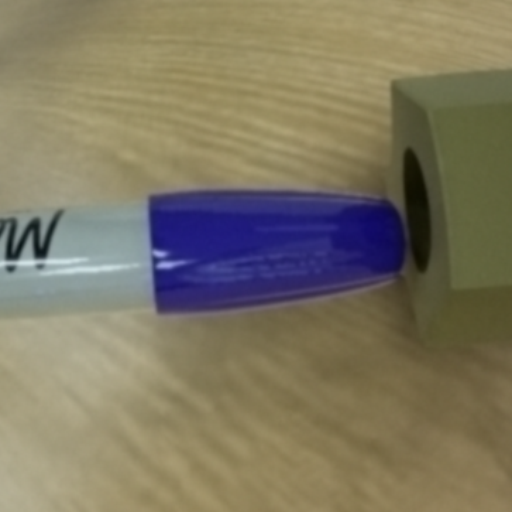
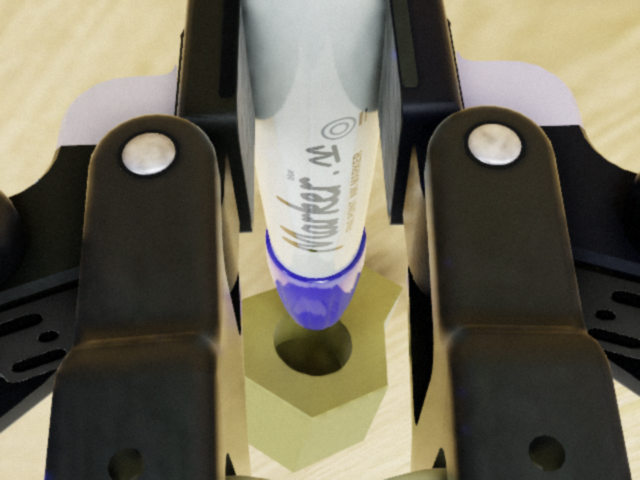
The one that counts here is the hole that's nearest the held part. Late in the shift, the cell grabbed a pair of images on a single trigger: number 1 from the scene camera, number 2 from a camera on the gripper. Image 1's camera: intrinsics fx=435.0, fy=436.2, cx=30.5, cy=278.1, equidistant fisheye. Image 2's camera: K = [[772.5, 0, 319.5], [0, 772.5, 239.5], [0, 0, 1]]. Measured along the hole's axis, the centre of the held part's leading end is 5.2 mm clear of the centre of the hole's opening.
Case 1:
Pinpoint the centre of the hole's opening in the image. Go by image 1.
(416, 210)
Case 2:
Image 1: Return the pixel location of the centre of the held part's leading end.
(385, 240)
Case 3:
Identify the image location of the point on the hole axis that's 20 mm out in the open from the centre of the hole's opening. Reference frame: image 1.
(308, 221)
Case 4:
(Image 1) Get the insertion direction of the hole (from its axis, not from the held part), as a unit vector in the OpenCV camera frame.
[0.78, -0.07, -0.63]
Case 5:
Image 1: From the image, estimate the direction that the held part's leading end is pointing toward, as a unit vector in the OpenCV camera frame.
[0.95, -0.06, -0.30]
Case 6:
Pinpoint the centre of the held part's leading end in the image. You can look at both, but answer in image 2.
(316, 302)
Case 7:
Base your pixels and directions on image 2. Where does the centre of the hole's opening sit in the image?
(313, 341)
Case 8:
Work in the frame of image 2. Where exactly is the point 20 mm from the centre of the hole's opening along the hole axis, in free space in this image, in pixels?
(327, 294)
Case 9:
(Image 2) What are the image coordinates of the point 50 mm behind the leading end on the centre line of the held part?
(315, 223)
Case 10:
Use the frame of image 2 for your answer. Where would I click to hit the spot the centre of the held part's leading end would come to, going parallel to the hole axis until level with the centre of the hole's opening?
(312, 314)
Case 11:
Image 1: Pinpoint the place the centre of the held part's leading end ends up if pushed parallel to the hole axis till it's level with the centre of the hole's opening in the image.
(411, 238)
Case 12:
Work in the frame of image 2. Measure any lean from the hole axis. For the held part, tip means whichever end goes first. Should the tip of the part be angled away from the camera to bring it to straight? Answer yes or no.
no
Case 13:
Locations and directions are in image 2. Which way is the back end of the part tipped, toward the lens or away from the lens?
Toward the lens
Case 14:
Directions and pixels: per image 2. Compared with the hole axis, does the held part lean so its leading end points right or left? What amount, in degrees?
Right, 5°
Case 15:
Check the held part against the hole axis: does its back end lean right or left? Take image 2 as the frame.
Left
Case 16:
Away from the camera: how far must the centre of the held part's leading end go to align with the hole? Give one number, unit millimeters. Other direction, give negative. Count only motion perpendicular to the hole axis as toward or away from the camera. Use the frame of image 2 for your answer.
-8.3
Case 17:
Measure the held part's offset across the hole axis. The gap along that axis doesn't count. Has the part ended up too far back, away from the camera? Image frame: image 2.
Yes
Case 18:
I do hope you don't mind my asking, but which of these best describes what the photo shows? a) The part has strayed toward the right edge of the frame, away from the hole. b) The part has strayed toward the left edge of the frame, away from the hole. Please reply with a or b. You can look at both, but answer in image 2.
b
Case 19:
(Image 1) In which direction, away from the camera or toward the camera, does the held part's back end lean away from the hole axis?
Toward
